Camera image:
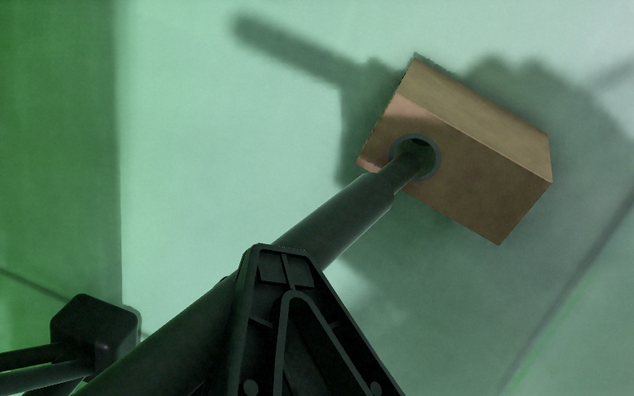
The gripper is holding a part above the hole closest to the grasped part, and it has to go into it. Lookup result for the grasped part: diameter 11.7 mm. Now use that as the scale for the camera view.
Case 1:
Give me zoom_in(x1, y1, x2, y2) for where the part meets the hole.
zoom_in(330, 120, 470, 260)
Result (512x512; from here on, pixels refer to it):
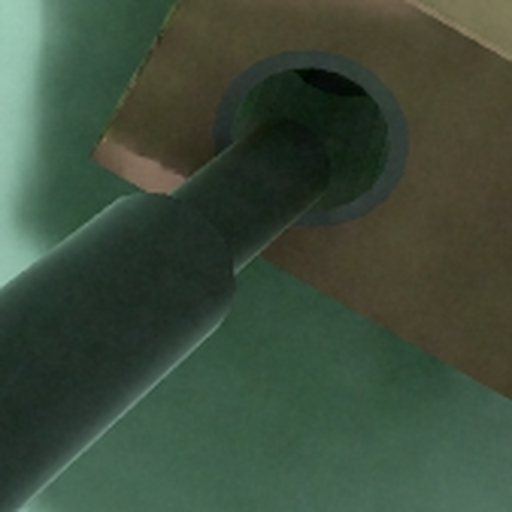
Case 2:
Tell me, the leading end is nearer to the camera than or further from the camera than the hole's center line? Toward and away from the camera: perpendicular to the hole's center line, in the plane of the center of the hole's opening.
Further
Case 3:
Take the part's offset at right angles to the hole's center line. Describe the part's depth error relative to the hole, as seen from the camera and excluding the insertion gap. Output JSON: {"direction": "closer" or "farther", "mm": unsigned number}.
{"direction": "farther", "mm": 1.7}
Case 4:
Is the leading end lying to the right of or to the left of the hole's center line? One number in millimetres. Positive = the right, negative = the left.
-1.0
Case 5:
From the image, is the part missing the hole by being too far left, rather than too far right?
Yes
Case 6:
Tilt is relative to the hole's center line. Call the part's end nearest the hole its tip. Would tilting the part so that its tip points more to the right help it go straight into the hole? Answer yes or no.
no
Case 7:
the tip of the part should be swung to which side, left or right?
left
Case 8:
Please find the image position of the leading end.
[289, 160]
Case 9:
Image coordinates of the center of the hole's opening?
[309, 140]
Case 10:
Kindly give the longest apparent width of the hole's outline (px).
158 px
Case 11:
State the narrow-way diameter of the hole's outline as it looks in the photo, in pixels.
141 px
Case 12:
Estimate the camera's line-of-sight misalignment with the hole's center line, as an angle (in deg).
26°
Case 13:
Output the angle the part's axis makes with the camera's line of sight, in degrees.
31°
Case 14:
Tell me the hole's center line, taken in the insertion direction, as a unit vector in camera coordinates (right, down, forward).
[0.28, -0.47, 0.84]
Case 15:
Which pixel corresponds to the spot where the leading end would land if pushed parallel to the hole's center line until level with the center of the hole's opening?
[291, 154]
